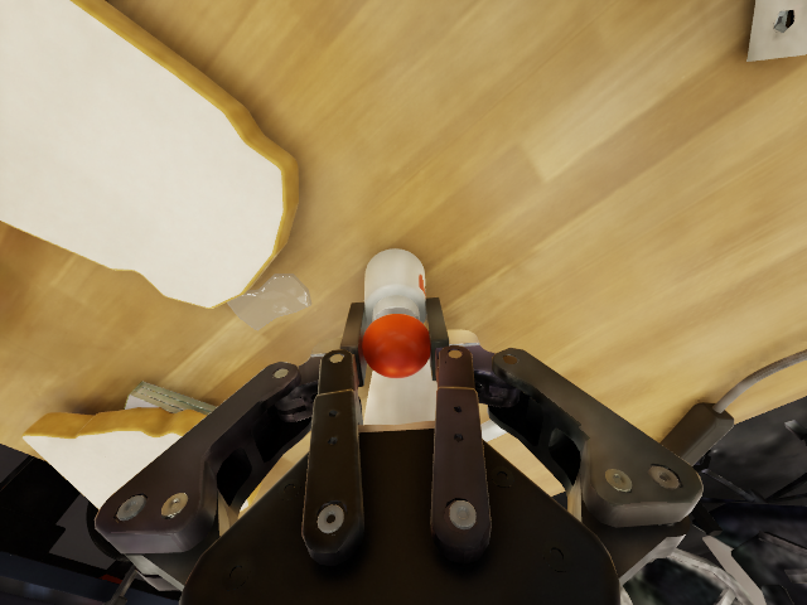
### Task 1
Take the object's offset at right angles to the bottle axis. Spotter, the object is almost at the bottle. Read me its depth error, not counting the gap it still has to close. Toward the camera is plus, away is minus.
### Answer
-3.3 mm
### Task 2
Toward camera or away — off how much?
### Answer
3.3 mm away from the camera.
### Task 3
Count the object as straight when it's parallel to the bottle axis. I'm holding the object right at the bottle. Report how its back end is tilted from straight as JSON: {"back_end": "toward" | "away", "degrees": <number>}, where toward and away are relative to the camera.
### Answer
{"back_end": "toward", "degrees": 4}
